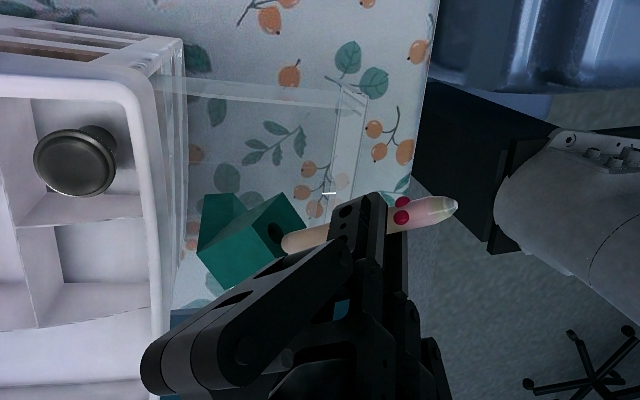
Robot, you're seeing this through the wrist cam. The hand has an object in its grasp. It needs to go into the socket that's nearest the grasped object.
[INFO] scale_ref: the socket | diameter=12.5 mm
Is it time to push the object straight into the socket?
No. Tilt the object's rear end 8.3 deg up in the image and 7.3 deg farther from the camera, pivoting on its leading end. Move the object 7.6 mm up in the image and 2.6 mm farther from the camera. Then slide it straight in.
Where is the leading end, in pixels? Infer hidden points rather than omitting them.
(284, 245)
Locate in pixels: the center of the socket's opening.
(275, 233)
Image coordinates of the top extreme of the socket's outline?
(270, 222)
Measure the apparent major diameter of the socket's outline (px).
23 px
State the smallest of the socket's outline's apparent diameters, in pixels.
14 px
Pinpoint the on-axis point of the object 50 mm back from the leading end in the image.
(364, 226)
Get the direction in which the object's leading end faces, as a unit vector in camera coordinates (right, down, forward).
[-0.77, 0.24, 0.59]
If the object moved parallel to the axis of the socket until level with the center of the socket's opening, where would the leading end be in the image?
(279, 247)
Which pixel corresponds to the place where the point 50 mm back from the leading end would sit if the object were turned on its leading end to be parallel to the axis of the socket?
(363, 207)
